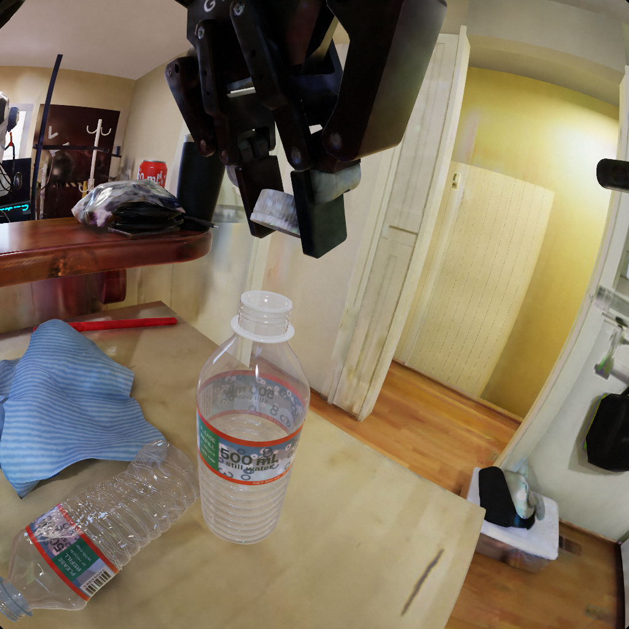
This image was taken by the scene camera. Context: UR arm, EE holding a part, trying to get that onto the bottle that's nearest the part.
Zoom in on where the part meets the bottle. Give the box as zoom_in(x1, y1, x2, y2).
zoom_in(200, 200, 380, 380)
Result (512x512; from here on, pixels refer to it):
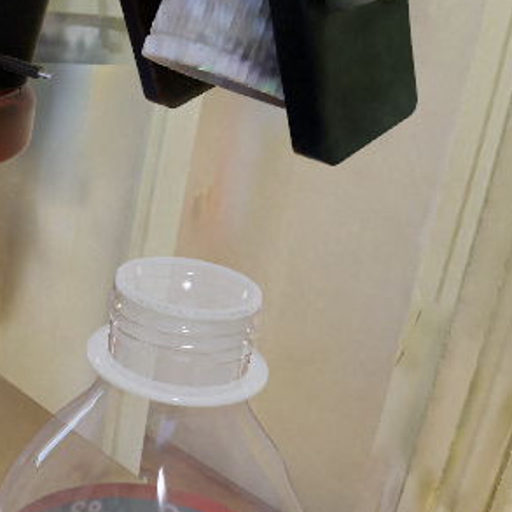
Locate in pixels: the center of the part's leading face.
[230, 85]
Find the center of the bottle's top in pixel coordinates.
[190, 282]
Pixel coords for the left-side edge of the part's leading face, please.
[140, 54]
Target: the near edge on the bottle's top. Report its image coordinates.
[185, 310]
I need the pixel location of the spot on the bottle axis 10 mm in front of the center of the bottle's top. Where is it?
[200, 225]
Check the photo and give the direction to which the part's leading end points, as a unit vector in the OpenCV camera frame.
[-0.35, 0.92, 0.16]
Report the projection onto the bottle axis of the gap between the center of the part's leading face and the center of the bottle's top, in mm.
33.2
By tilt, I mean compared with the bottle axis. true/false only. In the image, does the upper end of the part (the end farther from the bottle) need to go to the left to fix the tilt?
true
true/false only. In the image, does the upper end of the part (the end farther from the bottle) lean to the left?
false
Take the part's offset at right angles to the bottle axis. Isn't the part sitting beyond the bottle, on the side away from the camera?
Yes
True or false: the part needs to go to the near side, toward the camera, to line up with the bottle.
True
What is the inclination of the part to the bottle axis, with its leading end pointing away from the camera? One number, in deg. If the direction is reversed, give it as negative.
-10.4
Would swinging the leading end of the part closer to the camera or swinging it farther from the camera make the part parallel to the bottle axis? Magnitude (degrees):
10.4° farther
